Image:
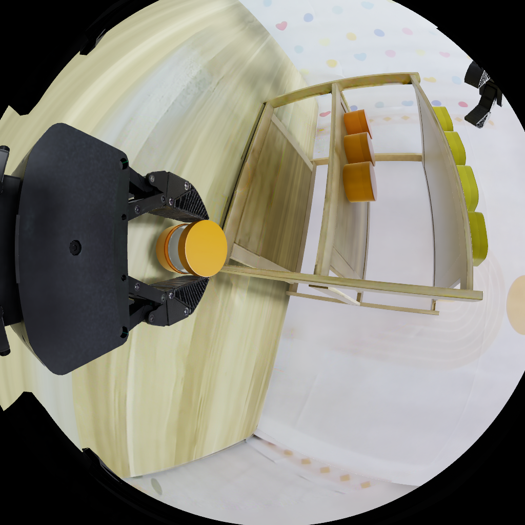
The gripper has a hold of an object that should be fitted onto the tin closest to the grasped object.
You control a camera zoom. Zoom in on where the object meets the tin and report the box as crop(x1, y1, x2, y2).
crop(150, 200, 250, 300)
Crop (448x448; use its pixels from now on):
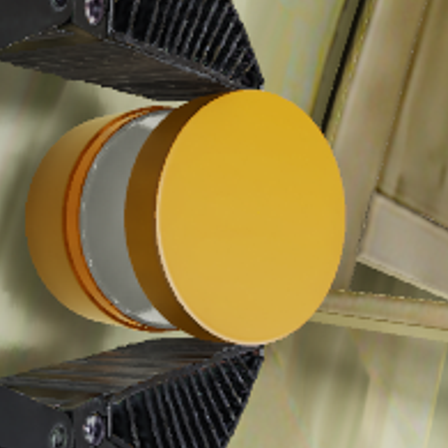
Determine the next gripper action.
Tilt the object's back end 6° towards the camera, pivoting on its leading end. Shift the object 2.1 mm towards the camera. Then guide it straight on.
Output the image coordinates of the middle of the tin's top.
[177, 219]
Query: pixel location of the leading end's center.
[225, 217]
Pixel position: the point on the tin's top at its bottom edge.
[178, 331]
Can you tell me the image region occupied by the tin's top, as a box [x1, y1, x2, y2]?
[77, 108, 265, 331]
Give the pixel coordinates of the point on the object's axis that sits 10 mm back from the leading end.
[256, 217]
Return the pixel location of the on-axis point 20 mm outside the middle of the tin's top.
[226, 219]
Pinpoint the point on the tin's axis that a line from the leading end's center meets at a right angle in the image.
[217, 219]
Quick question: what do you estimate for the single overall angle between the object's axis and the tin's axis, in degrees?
6°
